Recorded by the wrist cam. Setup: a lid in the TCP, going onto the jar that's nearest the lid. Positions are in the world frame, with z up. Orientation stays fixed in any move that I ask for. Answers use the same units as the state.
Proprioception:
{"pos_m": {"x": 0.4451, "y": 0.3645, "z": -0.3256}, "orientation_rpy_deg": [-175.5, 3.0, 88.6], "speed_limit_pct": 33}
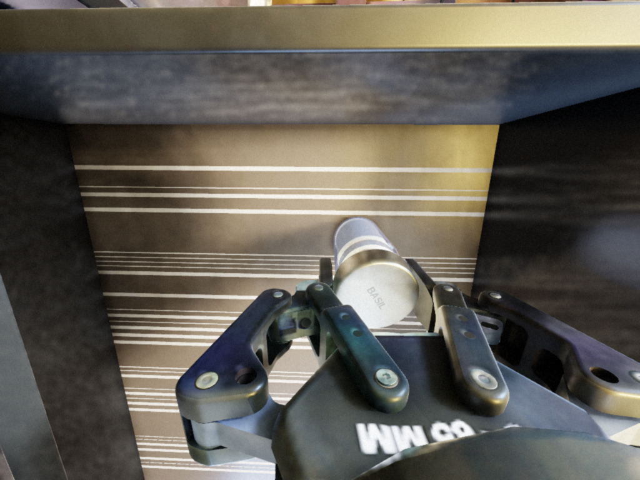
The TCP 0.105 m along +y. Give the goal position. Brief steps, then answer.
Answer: Now at {"x": 0.4451, "y": 0.3645, "z": -0.3256}
Move by {"x": 0.0000, "y": 0.1050, "z": 0.0000}
x: 0.4451 + 0.0000 = 0.4451
y: 0.3645 + 0.1050 = 0.4695
z: -0.3256 + 0.0000 = -0.3256
Answer: {"x": 0.4451, "y": 0.4695, "z": -0.3256}
